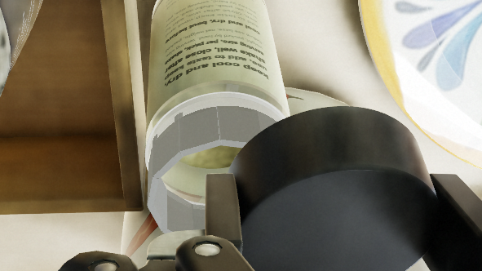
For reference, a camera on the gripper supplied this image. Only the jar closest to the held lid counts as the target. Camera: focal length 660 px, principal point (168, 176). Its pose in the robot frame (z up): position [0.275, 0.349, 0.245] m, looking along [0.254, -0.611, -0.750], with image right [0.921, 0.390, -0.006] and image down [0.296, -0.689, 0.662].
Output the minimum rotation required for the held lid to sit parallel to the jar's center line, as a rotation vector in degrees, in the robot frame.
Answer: [-3, -3, 0]

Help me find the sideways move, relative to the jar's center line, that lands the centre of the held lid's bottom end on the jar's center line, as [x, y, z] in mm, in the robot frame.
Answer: [-14.7, -24.4, 0.0]

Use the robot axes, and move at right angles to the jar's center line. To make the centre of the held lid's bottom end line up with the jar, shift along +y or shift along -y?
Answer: -y

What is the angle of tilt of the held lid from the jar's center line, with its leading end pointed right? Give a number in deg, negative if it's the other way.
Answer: 0

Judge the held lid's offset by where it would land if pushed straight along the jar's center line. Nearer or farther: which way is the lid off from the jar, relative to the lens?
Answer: Nearer

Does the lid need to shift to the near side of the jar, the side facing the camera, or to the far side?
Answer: far

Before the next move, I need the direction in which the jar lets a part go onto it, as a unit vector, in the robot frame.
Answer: [0.00, 0.00, -1.00]

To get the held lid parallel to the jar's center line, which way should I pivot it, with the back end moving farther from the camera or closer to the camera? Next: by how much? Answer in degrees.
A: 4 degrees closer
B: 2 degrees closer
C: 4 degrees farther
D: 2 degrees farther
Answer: A
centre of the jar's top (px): (224, 200)
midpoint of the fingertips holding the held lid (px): (324, 205)
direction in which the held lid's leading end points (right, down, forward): [-0.02, -0.71, 0.70]
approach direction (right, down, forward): [0.01, -0.66, 0.75]
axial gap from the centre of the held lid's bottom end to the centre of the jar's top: 10 mm
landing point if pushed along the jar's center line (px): (314, 155)
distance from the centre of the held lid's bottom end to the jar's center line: 29 mm
